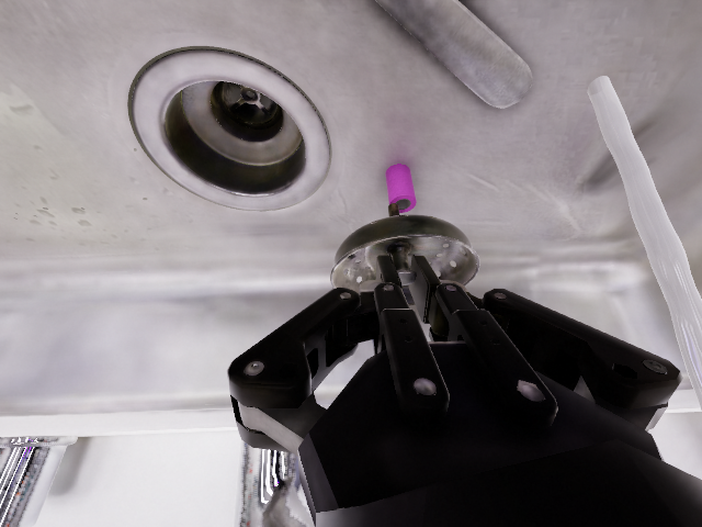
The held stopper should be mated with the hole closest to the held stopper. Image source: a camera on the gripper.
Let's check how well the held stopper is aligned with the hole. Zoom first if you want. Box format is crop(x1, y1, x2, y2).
crop(350, 160, 460, 270)
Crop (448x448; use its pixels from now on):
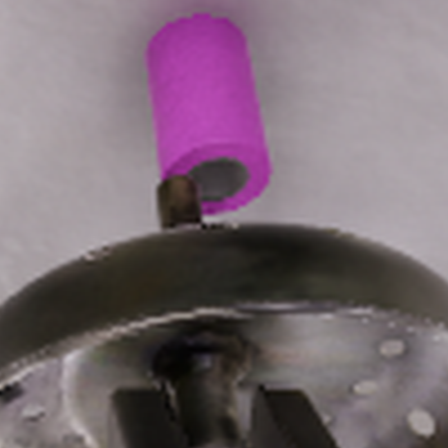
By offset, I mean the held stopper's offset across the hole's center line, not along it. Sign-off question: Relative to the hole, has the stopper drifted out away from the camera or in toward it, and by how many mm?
In toward the camera, 2 mm
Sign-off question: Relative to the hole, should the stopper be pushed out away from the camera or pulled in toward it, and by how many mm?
Out away from the camera, 2 mm
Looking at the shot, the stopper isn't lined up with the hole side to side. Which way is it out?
Left
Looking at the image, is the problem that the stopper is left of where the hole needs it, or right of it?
It's left of it.
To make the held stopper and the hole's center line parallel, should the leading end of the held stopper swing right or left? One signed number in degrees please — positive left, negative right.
0
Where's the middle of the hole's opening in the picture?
(216, 179)
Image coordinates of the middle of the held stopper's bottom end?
(176, 185)
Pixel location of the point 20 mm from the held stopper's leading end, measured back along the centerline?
(190, 289)
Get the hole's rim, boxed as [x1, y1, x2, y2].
[187, 160, 245, 198]
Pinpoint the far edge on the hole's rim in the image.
(218, 198)
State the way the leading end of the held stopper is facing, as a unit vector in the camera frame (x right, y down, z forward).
[-0.03, -0.86, 0.51]
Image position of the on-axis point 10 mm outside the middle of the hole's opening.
(224, 230)
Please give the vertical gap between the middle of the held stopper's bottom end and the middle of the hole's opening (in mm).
1
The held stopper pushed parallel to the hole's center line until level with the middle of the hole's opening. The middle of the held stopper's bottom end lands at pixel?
(175, 180)
